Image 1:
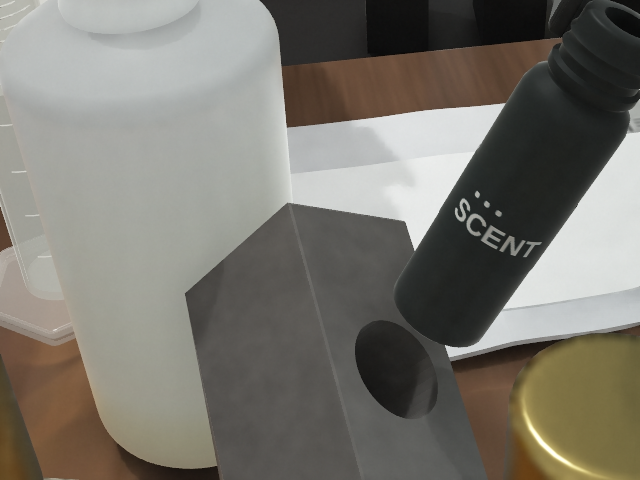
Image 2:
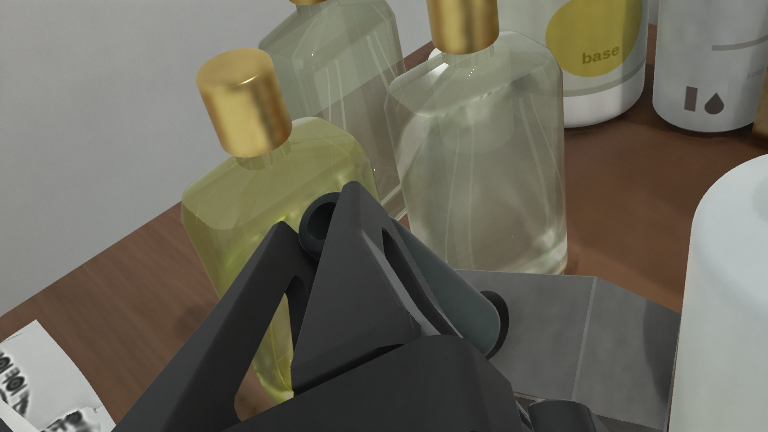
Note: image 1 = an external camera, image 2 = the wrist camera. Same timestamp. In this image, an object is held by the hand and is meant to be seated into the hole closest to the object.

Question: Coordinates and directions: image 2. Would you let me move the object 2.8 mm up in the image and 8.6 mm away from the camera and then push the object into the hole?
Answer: Not yet. Tilt the object's back end 11 deg down in the image and 15 deg away from the camera, pivoting on its leading end. Then make that move, and guide it straight in.
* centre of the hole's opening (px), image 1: (397, 368)
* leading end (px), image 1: (436, 313)
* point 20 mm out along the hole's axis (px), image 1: (454, 331)
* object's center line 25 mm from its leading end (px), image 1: (487, 236)
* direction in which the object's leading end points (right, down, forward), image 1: [-0.38, 0.71, 0.59]
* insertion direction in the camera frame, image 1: [-0.59, 0.49, 0.64]
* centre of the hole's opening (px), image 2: (481, 326)
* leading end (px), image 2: (468, 331)
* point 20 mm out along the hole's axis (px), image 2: (439, 312)
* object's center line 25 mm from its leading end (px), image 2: (432, 303)
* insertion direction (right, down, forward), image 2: [0.76, 0.31, 0.57]
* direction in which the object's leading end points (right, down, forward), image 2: [0.52, 0.45, 0.73]
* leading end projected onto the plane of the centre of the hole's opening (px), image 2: (496, 339)
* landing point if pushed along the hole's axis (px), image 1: (399, 337)
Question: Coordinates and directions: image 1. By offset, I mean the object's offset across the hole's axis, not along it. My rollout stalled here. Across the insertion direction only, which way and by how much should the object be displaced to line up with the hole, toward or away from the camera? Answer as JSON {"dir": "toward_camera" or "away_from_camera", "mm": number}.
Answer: {"dir": "toward_camera", "mm": 6.9}
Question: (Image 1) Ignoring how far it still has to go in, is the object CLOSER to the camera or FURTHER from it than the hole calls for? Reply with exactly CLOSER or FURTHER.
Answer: FURTHER
